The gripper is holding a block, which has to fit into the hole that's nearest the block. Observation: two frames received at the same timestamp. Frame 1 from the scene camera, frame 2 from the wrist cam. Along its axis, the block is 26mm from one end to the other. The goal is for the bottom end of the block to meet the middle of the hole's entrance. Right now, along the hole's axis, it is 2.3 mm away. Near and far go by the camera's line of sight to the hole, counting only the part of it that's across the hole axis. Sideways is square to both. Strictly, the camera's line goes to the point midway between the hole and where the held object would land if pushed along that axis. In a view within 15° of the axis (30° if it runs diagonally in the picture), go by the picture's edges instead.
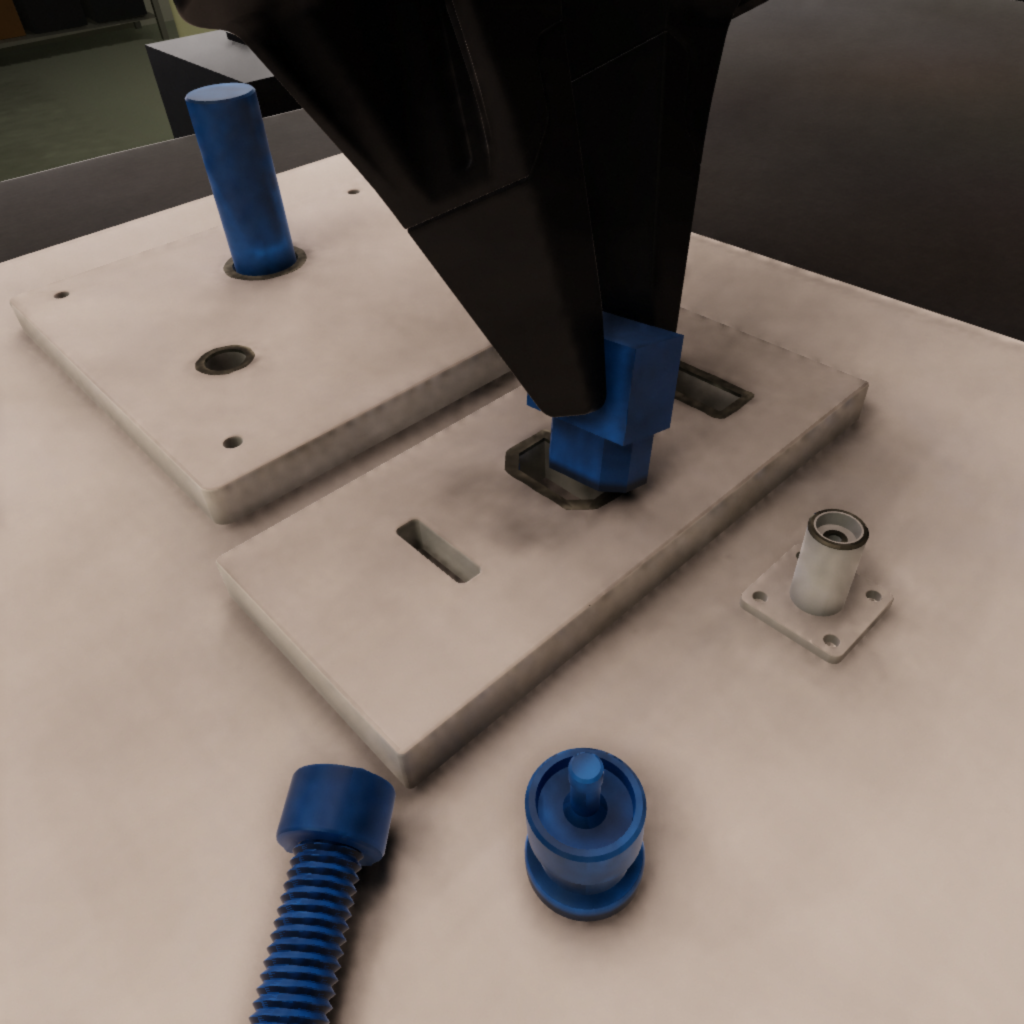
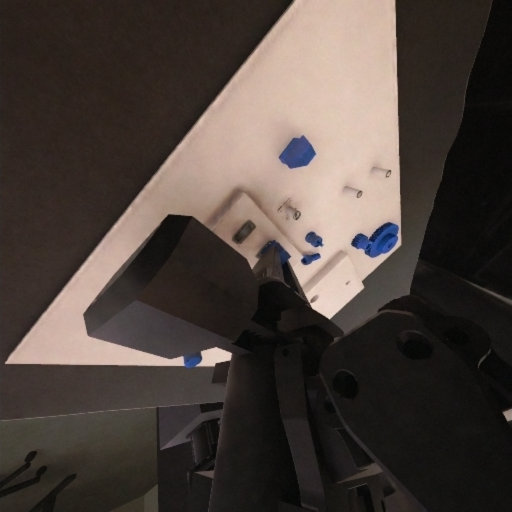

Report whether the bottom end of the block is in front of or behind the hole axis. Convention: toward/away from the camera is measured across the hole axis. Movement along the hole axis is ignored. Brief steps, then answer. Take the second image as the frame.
The second image: leading end at (270, 247), hole at (266, 251)
The first image: leading end at (590, 471), hole at (561, 471)
Let g be the gap along the axis, d the offset away from the second image's camera, and s the offset to the right in the second image
s ≈ 5.6 mm
In the second image it looks 0.4 mm out along the axis: 0.71 g + 0.7 d - 0.02 s = 0.4
In the first image it looks -0.2 mm out along the axis: 0.77 g - 0.42 d - 0.47 s = -0.2
Solving: g = 2.3 mm, d = -1.6 mm
Answer: in front
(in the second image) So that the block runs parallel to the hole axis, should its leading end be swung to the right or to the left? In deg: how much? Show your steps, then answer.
Leading end at (270, 247)
10 mm back along its center line: (273, 252)
If it were straight, that would be at (275, 253)
The difference has a component of 1.1 px to the left
At about 1.03 px/mm, that's 1.1 / 1.03 = 1.1 mm
Its back end leans asin(1.1 / 10) = 6° that way, so its leading end points to the right
Answer: left, 6 degrees
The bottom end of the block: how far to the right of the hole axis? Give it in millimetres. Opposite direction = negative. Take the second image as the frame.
5.6
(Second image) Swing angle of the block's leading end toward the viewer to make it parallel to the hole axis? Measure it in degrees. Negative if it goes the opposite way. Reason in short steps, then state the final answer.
Leading end at (270, 247)
10 mm back along its center line: (273, 252)
If it were straight, that would be at (275, 253)
The difference has a component of 1.5 px toward the viewer
At about 0.69 px/mm, that's 1.5 / 0.69 = 2.2 mm
Its back end leans asin(2.2 / 10) = 13° that way, so its leading end points away from the viewer
Answer: 13
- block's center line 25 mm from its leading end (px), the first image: (606, 328)
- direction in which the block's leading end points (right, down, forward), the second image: [-0.23, -0.49, 0.84]
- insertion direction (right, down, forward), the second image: [-0.44, -0.54, 0.72]
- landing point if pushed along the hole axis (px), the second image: (269, 246)
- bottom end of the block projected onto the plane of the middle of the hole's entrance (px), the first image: (590, 482)
